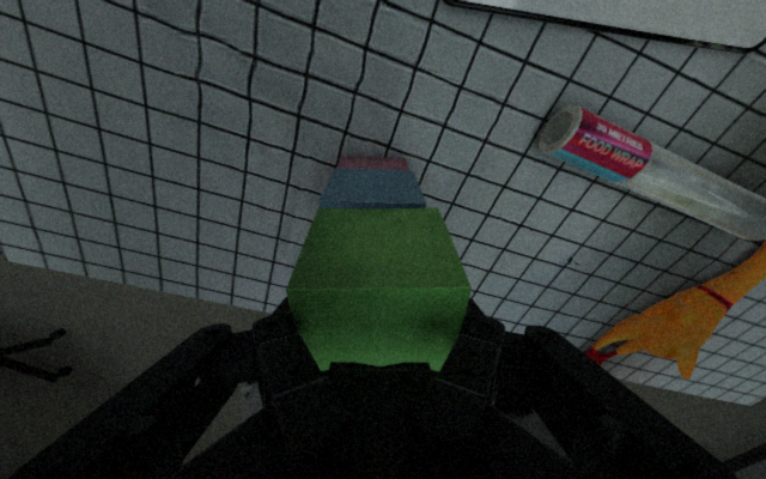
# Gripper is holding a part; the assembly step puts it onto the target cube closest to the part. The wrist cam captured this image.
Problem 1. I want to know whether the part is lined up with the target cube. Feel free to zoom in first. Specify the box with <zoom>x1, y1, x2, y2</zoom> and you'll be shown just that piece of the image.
<zoom>230, 120, 510, 400</zoom>
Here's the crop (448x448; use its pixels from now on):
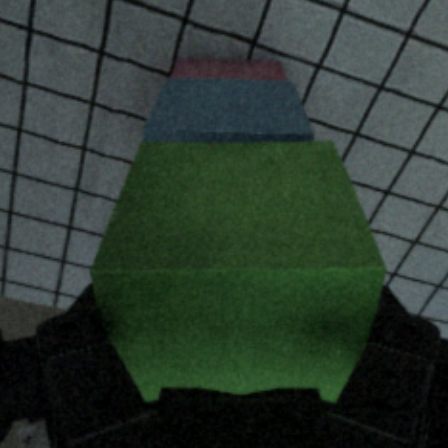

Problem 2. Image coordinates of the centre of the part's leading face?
[237, 215]

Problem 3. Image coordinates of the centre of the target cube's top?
[226, 206]

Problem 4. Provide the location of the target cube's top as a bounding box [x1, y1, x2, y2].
[139, 128, 315, 269]

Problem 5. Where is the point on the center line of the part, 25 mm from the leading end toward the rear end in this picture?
[238, 255]

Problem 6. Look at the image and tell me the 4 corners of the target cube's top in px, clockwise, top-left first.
[139, 128], [315, 134], [297, 269], [151, 266]

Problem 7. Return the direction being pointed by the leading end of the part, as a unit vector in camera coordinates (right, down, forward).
[-0.02, -0.54, 0.84]

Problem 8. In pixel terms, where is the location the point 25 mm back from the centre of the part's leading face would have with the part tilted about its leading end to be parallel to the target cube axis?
[237, 254]

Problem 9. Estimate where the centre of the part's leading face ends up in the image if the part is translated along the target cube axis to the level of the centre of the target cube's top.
[237, 199]

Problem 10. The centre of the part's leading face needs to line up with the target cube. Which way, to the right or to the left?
Left

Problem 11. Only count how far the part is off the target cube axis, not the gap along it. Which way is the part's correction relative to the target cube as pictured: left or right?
Left

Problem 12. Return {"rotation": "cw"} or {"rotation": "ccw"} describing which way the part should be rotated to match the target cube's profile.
{"rotation": "cw"}

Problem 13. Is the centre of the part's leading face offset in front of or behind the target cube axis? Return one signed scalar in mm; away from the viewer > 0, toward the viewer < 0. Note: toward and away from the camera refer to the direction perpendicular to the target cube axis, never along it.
-4
